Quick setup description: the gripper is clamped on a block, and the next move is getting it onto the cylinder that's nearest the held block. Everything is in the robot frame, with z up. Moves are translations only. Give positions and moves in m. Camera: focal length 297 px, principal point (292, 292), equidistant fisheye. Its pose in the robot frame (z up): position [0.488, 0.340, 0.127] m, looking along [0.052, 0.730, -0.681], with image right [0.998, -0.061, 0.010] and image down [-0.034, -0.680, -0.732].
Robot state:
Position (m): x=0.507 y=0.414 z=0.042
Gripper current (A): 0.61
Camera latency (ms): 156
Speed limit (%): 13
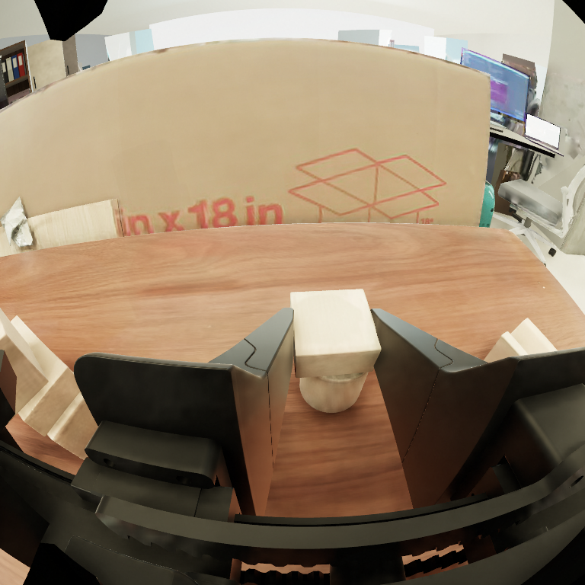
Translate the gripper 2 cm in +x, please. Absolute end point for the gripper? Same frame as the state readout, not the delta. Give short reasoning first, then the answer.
Now at x=0.507 y=0.414 z=0.042
Move by x=0.020 y=0.000 z=0.000
x: 0.507 + 0.020 = 0.527
y: 0.414 + 0.000 = 0.414
z: 0.042 + 0.000 = 0.042
=> x=0.527 y=0.414 z=0.042
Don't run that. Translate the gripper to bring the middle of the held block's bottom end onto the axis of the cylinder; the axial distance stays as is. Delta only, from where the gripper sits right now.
x=0.003 y=-0.001 z=0.000
